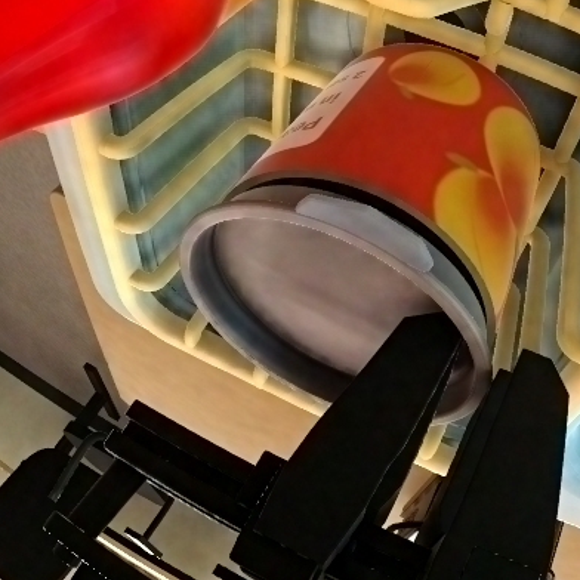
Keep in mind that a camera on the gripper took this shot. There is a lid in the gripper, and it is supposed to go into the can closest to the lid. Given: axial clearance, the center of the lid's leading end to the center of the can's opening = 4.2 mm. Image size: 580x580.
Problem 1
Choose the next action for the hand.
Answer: Swing the lid's back end 3.5° to the near side, pivoting on its leading end. Shift the lid 3.8 mm to the far side. Then guide it straight in.
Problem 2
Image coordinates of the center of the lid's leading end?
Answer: [342, 300]
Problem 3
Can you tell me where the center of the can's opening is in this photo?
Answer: [345, 295]
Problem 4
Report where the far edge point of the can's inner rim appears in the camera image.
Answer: [310, 355]
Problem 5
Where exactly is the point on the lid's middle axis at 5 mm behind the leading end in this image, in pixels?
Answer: [331, 320]
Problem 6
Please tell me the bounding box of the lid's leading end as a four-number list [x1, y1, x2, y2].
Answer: [213, 184, 486, 386]
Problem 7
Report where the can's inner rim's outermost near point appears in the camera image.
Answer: [397, 204]
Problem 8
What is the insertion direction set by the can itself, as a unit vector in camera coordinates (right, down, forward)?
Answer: [0.43, -0.68, 0.60]
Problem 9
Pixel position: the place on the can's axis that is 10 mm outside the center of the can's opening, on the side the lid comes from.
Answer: [324, 331]
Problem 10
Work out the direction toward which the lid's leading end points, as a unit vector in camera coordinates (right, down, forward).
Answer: [0.43, -0.72, 0.55]
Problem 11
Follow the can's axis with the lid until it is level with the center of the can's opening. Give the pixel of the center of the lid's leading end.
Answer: [350, 285]
